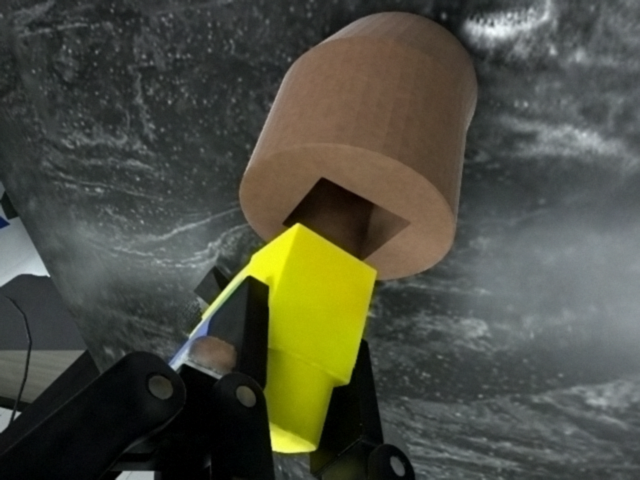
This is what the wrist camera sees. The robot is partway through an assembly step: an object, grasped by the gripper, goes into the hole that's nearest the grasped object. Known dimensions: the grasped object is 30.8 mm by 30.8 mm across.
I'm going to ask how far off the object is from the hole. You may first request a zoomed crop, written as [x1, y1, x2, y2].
[160, 110, 530, 480]
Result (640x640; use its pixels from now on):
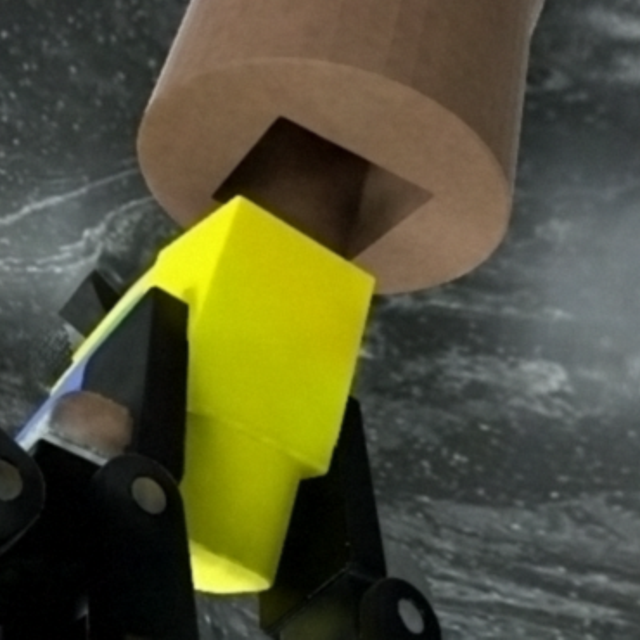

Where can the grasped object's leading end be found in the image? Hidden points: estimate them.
[264, 264]

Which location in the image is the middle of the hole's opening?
[317, 196]

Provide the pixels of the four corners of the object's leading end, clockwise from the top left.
[158, 251], [239, 193], [377, 278], [284, 323]

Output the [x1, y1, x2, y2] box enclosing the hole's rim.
[209, 114, 435, 263]

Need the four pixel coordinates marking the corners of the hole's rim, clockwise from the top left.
[279, 114], [435, 194], [347, 263], [209, 197]

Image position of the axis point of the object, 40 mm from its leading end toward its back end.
[200, 465]

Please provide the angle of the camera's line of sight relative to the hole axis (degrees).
55 degrees

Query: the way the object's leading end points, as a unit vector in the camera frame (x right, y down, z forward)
[0.26, -0.80, 0.54]

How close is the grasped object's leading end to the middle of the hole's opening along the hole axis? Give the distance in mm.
12.4 mm

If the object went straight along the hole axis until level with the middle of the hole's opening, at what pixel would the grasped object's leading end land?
[279, 211]

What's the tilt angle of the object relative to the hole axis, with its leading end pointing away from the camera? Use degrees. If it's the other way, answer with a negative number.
0

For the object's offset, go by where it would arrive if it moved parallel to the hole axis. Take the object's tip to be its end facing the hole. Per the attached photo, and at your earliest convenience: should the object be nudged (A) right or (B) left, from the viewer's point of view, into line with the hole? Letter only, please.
A

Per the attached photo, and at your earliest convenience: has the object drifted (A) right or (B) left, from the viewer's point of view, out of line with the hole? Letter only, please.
B

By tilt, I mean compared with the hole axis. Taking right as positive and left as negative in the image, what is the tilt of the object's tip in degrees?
2°

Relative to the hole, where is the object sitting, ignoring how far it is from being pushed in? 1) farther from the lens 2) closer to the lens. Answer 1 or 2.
1

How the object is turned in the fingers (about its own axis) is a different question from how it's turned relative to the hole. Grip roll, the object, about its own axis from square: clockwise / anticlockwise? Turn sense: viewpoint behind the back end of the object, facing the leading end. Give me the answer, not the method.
Anticlockwise

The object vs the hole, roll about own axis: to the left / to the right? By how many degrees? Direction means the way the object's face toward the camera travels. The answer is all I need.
Right, 8 degrees

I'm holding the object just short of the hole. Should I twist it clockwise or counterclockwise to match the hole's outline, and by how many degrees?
Counterclockwise, 8 degrees.

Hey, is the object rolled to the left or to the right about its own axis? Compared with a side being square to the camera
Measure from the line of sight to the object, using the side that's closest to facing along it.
Right

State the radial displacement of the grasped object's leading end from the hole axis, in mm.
10.5 mm

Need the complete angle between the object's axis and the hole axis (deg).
2 degrees
